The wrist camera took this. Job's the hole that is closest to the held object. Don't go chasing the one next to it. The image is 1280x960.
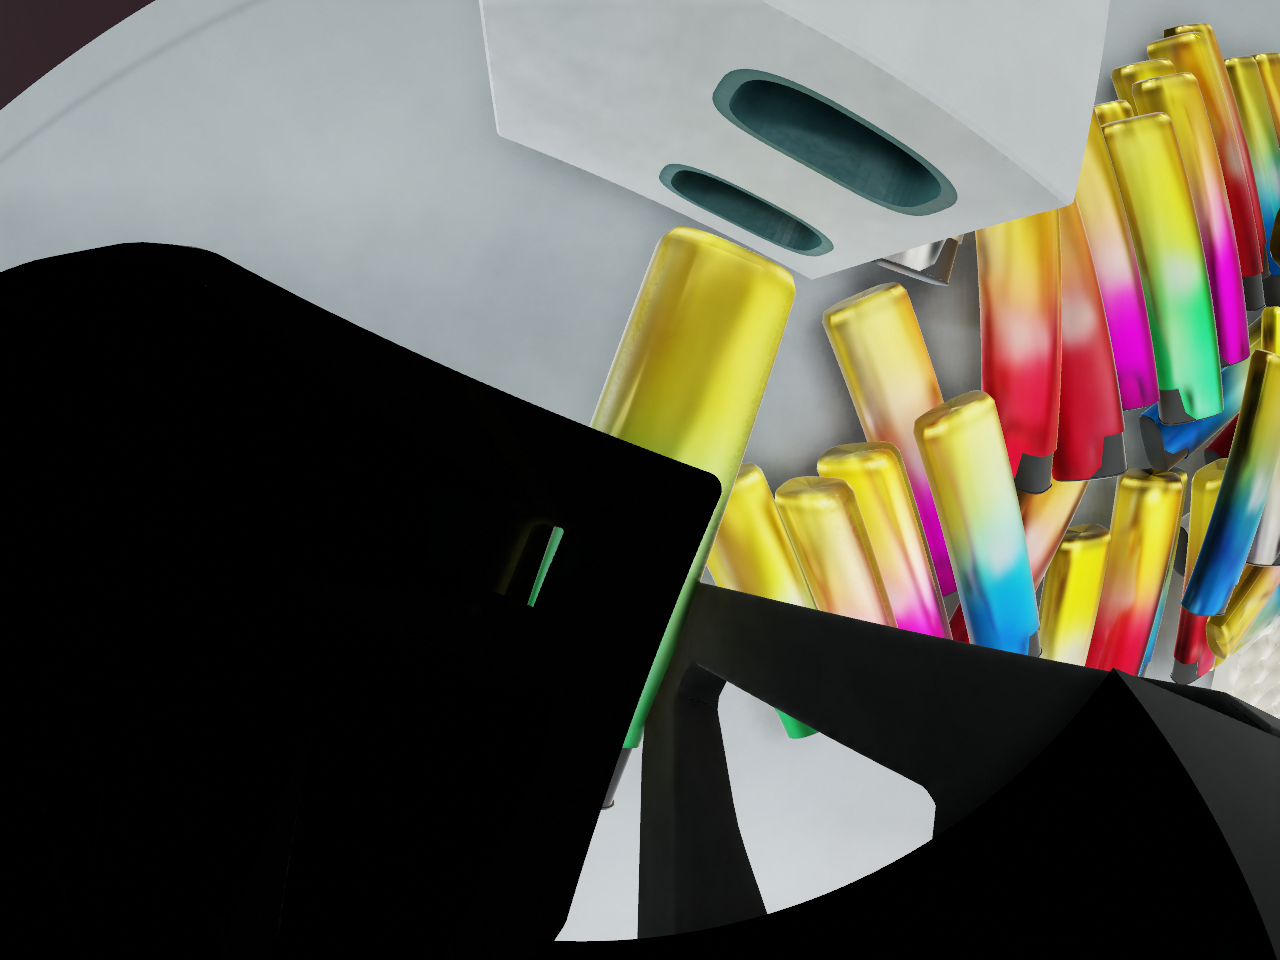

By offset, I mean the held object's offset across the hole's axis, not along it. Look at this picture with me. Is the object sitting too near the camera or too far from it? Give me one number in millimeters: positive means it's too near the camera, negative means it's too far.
+3 mm

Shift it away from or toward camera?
Away

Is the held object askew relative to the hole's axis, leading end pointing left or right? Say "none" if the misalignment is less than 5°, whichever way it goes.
none

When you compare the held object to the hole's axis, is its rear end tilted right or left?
right

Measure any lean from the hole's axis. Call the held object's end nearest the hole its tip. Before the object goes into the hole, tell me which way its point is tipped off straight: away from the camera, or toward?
Away
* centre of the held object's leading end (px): (731, 254)
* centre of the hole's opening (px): (746, 211)
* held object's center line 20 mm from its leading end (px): (687, 381)
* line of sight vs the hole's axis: 70°
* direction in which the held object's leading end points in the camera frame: [0.33, -0.94, 0.04]
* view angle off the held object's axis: 67°
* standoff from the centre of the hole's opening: 8 mm
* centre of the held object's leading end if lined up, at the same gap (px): (726, 257)
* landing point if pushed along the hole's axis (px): (752, 207)
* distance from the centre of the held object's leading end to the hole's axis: 3 mm
